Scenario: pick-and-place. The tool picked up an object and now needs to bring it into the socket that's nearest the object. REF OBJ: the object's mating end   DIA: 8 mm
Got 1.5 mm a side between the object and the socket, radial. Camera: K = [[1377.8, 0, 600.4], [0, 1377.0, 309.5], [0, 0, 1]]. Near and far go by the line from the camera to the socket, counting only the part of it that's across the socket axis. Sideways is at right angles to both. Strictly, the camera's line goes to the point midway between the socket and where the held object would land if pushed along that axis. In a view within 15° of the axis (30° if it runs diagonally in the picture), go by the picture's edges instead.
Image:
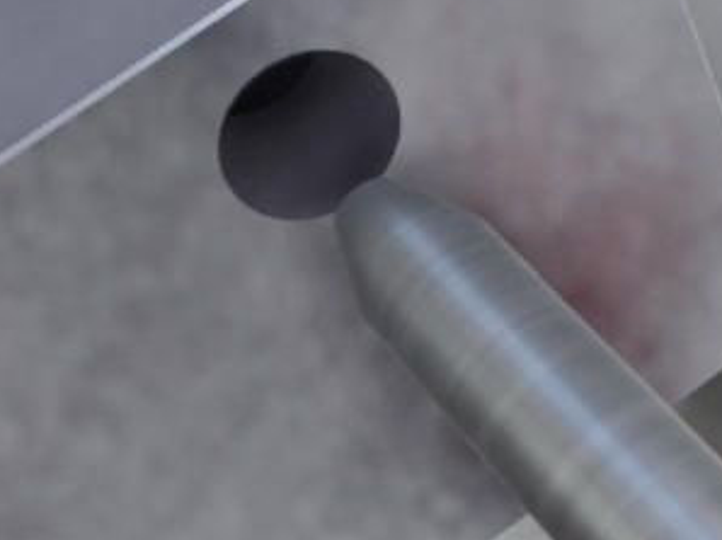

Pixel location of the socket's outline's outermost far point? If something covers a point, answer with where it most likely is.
[359, 198]
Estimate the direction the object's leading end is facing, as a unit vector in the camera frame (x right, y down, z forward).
[-0.61, -0.61, 0.51]
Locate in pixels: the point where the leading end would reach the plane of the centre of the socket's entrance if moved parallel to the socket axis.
[313, 139]
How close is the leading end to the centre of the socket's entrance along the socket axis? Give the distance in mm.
8 mm
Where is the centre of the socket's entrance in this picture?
[312, 138]
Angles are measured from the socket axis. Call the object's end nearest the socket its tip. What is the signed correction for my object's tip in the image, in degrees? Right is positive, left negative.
4°
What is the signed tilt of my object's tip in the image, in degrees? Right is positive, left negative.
-4°
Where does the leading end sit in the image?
[367, 209]
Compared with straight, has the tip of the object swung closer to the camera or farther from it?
closer
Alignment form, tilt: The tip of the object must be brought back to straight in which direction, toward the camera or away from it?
The tip must be brought back 11° away from the camera.
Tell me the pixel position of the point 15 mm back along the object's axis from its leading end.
[532, 387]
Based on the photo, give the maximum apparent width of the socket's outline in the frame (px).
191
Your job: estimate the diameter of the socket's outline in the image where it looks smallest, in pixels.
160
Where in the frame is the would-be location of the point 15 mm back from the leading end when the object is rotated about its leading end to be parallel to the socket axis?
[492, 371]
